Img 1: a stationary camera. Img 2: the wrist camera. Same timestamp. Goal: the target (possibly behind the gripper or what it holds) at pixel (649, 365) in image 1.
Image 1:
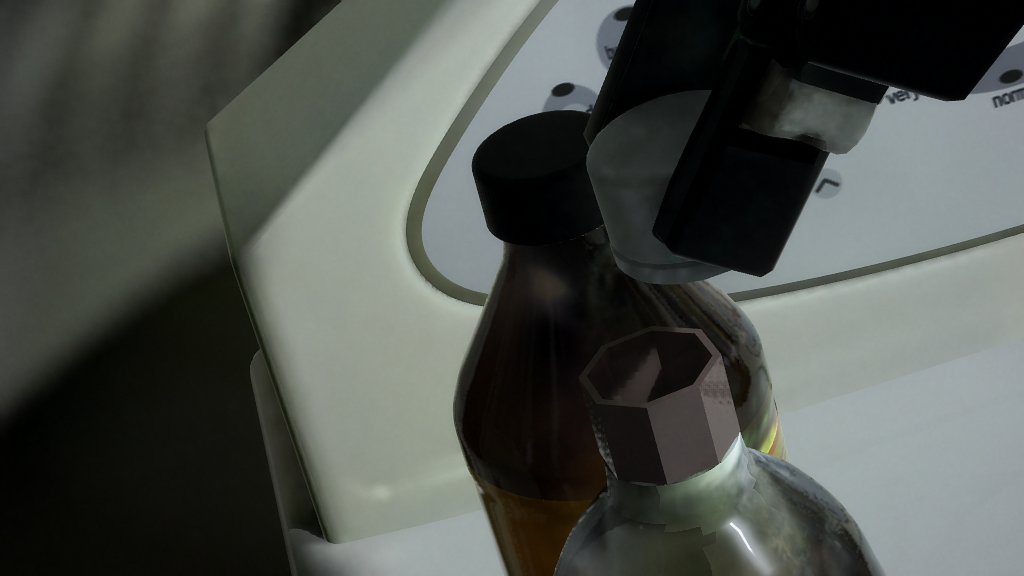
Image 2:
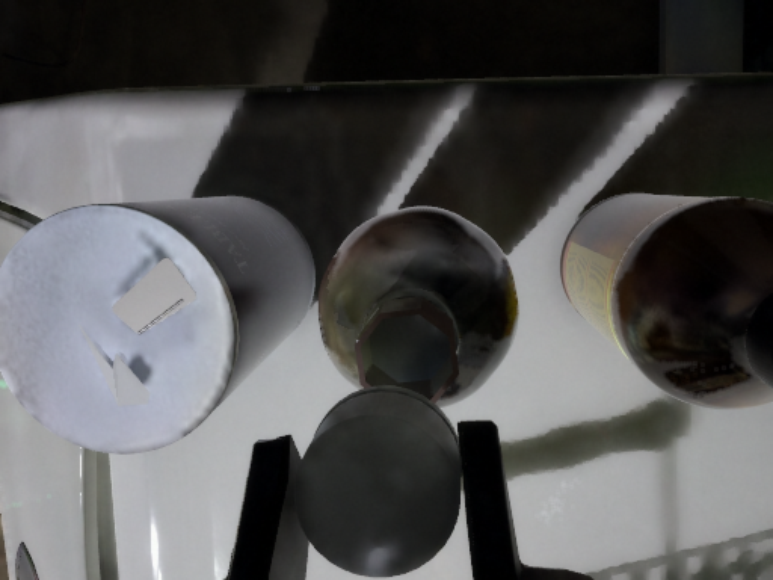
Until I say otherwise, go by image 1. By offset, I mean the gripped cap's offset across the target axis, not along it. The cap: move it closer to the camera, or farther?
Farther
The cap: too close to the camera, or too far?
Too close
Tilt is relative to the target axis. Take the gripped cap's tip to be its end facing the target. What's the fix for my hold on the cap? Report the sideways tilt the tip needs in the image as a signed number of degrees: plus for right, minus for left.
-3.6°
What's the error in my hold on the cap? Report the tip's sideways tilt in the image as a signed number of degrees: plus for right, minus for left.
3.6°
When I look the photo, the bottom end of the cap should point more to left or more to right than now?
left
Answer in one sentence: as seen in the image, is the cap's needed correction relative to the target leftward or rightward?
Its needed correction is leftward.
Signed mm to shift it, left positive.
14 mm
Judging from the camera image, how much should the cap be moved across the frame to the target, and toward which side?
14 mm toward the left
